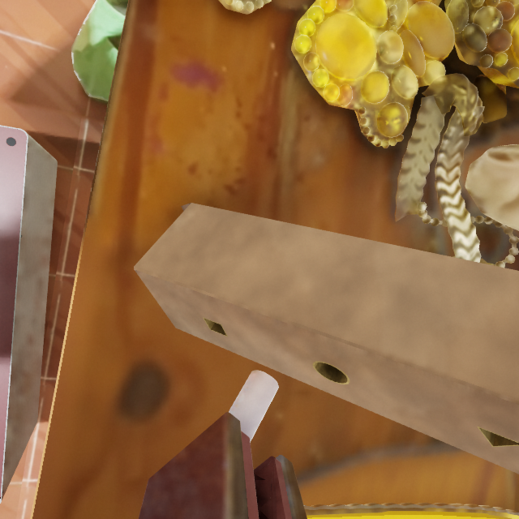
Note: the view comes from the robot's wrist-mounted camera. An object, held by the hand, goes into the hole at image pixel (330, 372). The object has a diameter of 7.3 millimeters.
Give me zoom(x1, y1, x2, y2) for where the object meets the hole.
zoom(150, 280, 360, 490)
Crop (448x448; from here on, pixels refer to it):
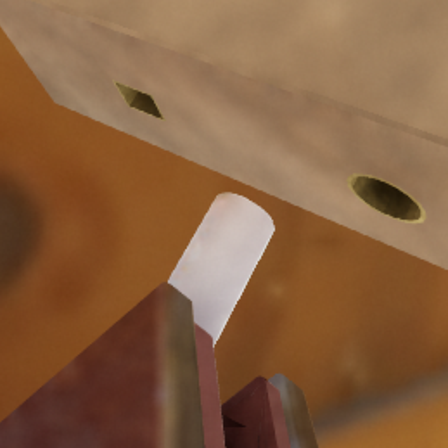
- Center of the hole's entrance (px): (385, 198)
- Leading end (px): (247, 209)
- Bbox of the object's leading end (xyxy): [219, 189, 276, 228]
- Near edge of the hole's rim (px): (394, 186)
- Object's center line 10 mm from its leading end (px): (201, 292)
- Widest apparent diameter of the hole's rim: 78 px
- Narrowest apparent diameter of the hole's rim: 28 px
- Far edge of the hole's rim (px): (377, 210)
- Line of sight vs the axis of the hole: 68°
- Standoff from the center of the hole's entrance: 8.4 mm
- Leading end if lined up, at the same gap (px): (354, 267)
